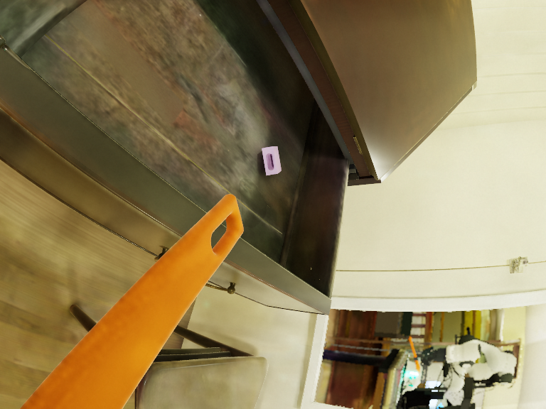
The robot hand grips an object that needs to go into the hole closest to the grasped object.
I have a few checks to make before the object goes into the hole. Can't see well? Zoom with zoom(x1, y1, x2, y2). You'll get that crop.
zoom(130, 150, 320, 340)
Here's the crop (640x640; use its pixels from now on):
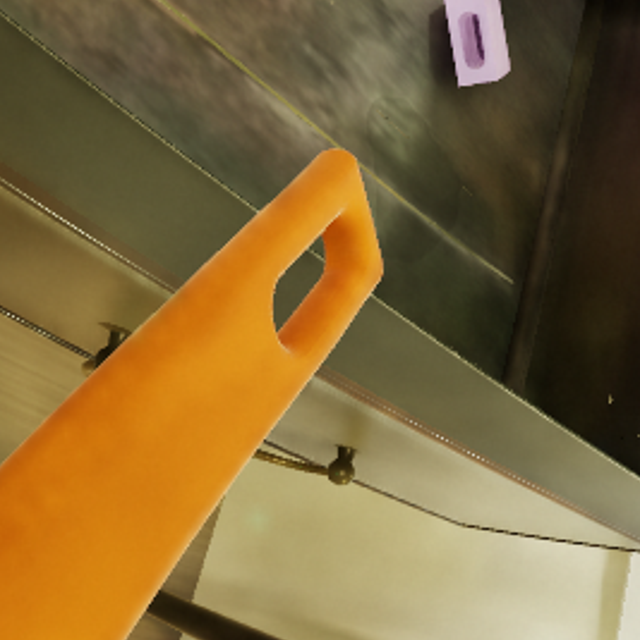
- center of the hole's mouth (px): (471, 40)
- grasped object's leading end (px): (355, 213)
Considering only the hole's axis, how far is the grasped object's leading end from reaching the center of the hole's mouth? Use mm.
Unclear when looking along the axis: about 215 to 251 mm. A side view would help.
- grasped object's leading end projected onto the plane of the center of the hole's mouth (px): (508, 76)
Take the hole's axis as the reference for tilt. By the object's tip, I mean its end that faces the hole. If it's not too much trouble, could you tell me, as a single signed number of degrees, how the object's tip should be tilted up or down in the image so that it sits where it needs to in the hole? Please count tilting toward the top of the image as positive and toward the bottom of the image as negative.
-10°
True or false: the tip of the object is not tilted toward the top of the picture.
False
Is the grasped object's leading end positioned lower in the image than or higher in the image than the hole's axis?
lower
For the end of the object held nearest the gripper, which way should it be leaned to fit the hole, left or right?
right
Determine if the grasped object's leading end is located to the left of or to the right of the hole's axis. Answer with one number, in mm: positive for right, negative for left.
13.7
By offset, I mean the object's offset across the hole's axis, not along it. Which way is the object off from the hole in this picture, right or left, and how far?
Right, 13.7 mm
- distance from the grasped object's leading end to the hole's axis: 19.1 mm
